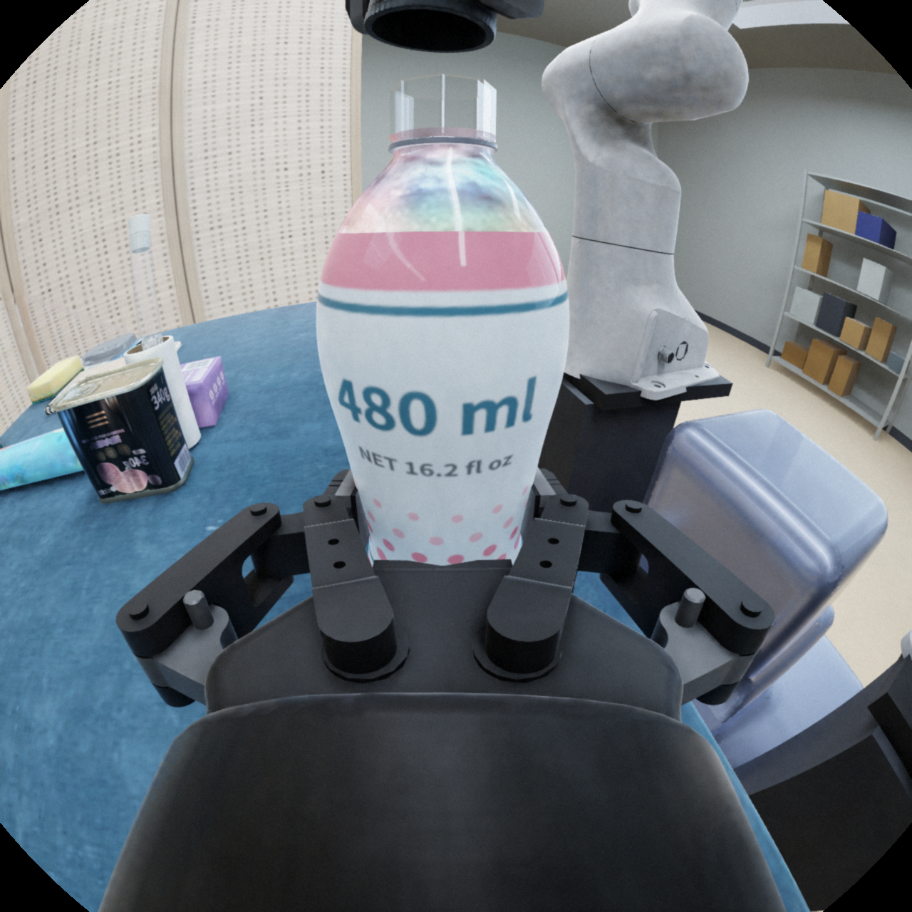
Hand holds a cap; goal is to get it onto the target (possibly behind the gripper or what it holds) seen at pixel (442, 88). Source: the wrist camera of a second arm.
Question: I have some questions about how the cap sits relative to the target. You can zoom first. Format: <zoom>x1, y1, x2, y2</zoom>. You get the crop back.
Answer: <zoom>330, 0, 560, 230</zoom>
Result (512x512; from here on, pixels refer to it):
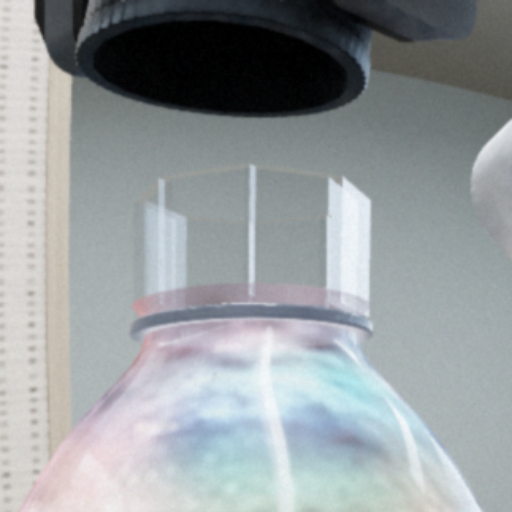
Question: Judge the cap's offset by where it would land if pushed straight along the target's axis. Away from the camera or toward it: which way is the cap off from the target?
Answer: toward
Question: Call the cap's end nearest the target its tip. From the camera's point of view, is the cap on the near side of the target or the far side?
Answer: The near side.
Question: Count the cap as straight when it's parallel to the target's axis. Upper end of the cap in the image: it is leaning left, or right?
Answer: right
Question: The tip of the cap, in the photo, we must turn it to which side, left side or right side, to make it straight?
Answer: right
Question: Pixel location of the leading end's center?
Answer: (220, 71)
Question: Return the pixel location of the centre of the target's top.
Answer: (251, 196)
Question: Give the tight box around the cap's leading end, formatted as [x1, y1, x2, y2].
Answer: [74, 12, 367, 118]
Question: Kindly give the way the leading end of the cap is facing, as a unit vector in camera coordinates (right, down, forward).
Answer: [-0.13, 0.81, 0.57]
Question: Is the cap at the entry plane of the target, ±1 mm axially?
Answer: no
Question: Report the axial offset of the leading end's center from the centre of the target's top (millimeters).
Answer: 15.4 mm
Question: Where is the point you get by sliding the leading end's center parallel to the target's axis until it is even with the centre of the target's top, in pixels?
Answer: (218, 186)
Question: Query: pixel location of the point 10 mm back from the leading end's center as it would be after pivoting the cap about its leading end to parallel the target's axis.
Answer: (222, 2)
